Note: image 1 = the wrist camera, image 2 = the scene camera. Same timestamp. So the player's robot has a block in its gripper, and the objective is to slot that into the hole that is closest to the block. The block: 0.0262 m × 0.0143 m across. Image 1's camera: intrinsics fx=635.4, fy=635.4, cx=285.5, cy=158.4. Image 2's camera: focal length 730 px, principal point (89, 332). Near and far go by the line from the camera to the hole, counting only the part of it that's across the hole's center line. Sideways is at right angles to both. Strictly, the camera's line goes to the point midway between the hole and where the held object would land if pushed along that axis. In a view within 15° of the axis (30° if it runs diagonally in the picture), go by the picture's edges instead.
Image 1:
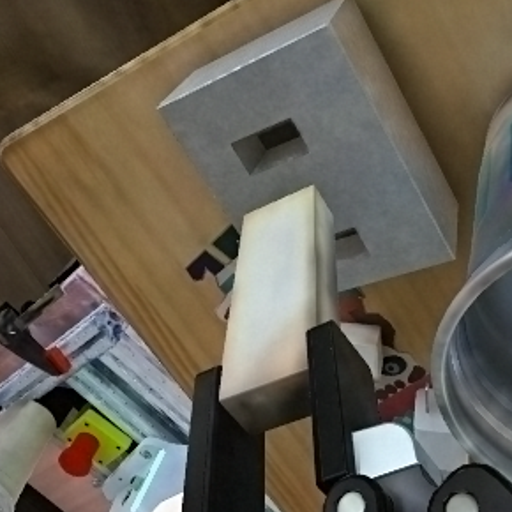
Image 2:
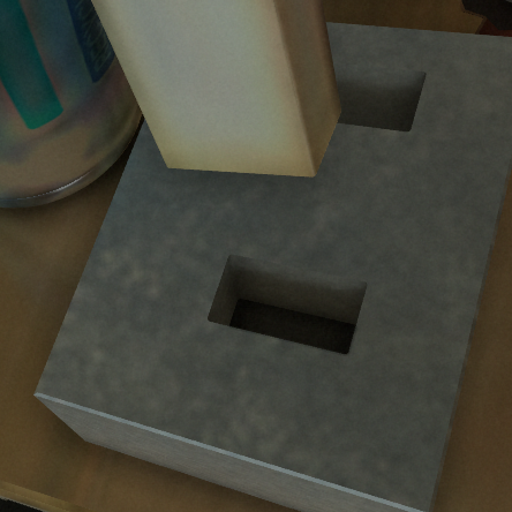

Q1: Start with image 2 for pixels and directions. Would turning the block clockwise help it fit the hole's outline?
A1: No.
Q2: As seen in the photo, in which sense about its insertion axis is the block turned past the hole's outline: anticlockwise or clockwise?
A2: clockwise
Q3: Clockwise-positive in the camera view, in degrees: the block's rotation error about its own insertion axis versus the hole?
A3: 2°
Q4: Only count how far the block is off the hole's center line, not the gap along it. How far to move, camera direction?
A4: 16 mm toward the camera.
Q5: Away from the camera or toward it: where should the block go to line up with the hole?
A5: Toward it
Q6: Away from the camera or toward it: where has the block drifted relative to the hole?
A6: Away from it
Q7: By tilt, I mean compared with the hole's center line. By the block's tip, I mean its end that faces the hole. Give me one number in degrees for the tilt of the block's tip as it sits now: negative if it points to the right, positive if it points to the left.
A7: -8°
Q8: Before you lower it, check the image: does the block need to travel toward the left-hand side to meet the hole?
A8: No
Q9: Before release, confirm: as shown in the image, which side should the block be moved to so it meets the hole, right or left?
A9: Right
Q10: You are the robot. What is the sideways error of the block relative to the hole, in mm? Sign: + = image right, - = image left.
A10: -3 mm
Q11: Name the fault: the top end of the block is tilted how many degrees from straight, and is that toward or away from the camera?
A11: 10 degrees away from the camera
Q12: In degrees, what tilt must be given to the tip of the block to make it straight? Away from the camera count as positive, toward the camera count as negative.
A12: +10°
